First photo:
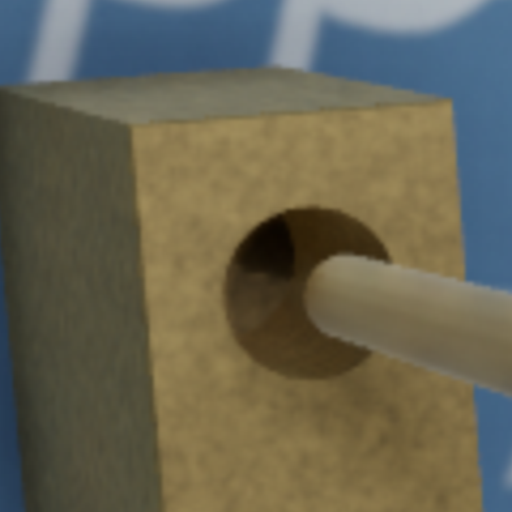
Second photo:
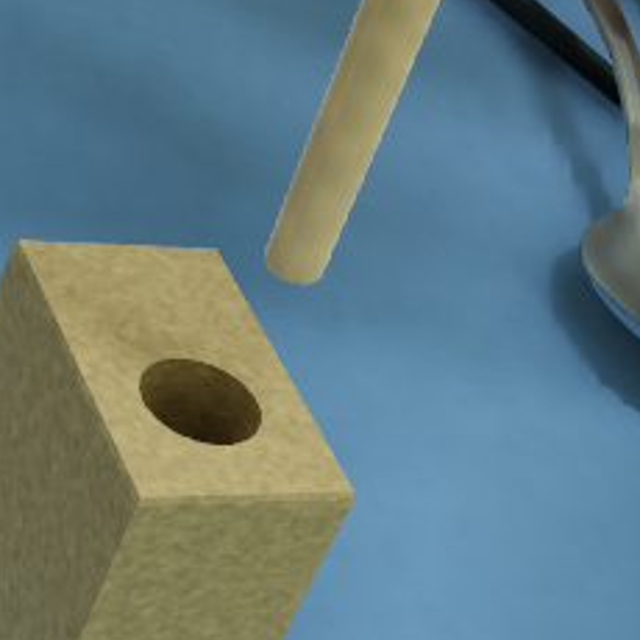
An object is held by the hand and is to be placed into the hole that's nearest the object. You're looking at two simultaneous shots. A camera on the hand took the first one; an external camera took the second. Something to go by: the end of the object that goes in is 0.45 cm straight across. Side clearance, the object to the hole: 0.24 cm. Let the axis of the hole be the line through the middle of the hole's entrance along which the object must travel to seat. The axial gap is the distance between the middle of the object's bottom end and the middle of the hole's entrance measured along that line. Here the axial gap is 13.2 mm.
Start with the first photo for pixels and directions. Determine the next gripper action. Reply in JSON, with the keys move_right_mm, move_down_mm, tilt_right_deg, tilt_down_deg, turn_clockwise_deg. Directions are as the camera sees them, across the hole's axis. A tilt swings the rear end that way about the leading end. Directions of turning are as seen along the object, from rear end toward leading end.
{"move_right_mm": 1.7, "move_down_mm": 1.2, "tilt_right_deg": -2, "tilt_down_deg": 0, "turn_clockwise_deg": 0}

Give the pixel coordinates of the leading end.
(342, 295)

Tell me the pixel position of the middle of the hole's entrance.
(311, 293)

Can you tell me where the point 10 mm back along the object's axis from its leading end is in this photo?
(403, 313)

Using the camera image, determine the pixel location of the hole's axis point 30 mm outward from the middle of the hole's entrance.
(469, 349)

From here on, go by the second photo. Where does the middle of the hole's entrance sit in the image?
(200, 401)

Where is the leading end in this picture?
(291, 269)

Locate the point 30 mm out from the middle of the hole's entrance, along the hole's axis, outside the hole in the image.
(354, 51)

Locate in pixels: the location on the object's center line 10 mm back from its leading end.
(339, 150)

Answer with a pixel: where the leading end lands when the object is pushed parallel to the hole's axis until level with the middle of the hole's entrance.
(226, 412)

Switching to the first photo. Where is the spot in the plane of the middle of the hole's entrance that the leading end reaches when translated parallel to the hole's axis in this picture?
(278, 273)

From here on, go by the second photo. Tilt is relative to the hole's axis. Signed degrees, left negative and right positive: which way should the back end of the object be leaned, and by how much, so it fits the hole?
+2°

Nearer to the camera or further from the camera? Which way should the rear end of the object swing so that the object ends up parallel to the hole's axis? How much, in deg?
1° further
